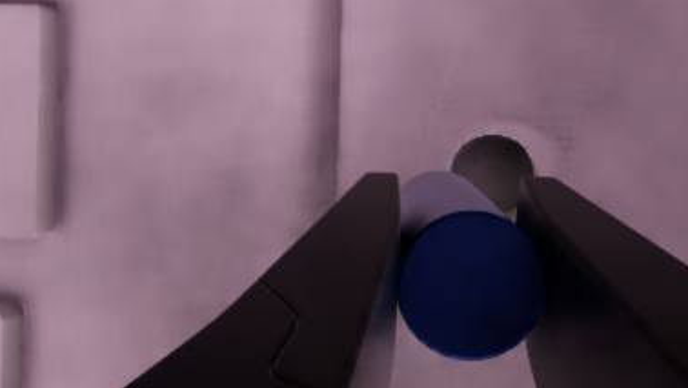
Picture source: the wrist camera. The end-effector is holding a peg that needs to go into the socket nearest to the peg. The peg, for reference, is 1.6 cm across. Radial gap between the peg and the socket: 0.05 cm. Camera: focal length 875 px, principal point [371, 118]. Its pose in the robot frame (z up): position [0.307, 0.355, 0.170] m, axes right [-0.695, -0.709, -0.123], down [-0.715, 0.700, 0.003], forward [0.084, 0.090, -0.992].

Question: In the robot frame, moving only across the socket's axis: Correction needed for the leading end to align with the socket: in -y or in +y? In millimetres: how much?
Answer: 9.9 mm -y

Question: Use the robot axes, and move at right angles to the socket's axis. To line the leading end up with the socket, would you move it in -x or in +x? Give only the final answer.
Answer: -x

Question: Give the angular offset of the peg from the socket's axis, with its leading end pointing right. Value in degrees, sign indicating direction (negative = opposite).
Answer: -6.8

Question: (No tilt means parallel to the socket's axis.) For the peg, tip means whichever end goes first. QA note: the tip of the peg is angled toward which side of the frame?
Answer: Left

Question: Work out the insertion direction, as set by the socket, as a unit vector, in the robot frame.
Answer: [0.00, 0.00, -1.00]

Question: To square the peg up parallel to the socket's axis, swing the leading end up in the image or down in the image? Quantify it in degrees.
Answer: 1.2° down

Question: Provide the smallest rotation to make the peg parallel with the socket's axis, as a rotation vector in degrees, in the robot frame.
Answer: [-4, 6, 0]

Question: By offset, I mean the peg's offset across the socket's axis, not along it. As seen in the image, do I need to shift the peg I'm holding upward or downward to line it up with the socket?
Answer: upward

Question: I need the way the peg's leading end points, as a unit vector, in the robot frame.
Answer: [0.10, 0.07, -0.99]

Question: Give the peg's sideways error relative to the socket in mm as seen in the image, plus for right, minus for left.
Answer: -9.3 mm

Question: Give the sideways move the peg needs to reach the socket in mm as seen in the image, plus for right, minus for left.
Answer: +9.3 mm
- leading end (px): [437, 219]
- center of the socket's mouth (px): [492, 178]
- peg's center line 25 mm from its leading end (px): [450, 246]
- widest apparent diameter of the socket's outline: 90 px
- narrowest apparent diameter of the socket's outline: 88 px
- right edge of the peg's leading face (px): [486, 219]
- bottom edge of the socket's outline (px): [492, 223]
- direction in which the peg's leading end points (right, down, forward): [0.00, -0.03, 1.00]
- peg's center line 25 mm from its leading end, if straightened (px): [428, 241]
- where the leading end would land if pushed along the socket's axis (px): [444, 202]
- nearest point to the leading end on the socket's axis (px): [495, 191]
